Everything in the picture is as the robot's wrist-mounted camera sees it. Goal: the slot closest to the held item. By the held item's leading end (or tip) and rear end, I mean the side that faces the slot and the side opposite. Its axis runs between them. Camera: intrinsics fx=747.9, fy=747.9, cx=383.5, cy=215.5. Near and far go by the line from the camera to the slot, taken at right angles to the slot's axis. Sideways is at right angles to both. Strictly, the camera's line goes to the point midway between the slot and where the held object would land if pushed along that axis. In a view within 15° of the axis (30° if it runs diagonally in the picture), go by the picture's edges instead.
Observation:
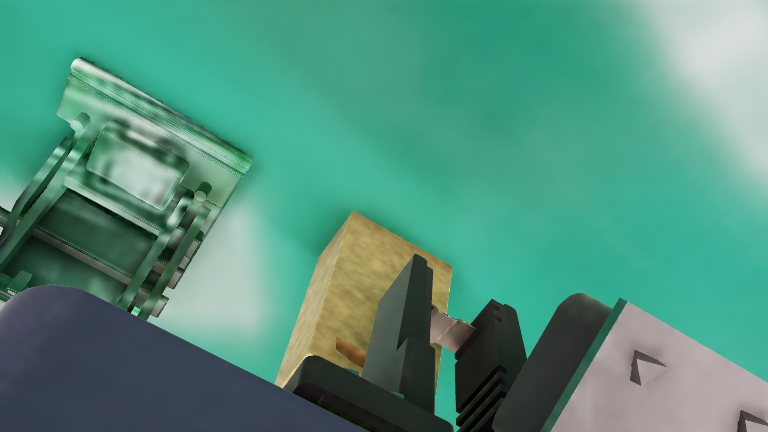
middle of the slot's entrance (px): [367, 361]
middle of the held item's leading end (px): [427, 336]
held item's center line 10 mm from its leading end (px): [449, 313]
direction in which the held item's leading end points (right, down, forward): [-0.49, 0.64, 0.59]
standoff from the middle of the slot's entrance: 18 mm
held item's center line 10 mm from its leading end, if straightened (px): [449, 312]
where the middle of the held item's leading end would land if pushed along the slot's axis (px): [390, 373]
